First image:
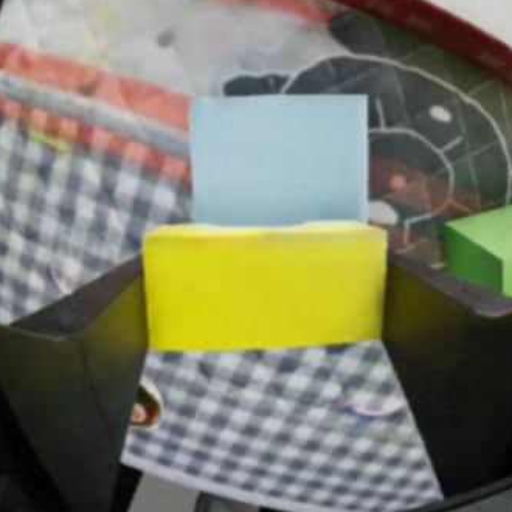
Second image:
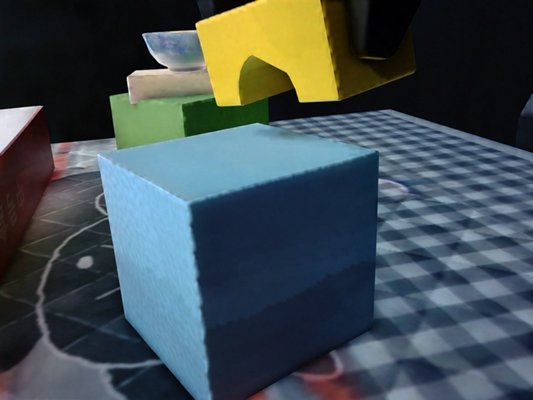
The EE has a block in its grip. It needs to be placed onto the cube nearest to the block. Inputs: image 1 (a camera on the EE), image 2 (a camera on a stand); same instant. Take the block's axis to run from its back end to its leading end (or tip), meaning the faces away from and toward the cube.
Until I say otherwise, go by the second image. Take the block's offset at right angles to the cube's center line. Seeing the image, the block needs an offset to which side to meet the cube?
The left

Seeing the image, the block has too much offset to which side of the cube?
The right

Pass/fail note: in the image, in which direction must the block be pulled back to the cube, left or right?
Left

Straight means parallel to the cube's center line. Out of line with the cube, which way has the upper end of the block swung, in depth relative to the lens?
Away from the lens

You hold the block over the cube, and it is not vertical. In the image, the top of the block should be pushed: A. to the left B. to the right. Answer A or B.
B

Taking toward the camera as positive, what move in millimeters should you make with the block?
8 mm

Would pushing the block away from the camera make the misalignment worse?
Yes

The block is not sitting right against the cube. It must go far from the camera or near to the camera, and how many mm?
Near to the camera, by 8 mm.
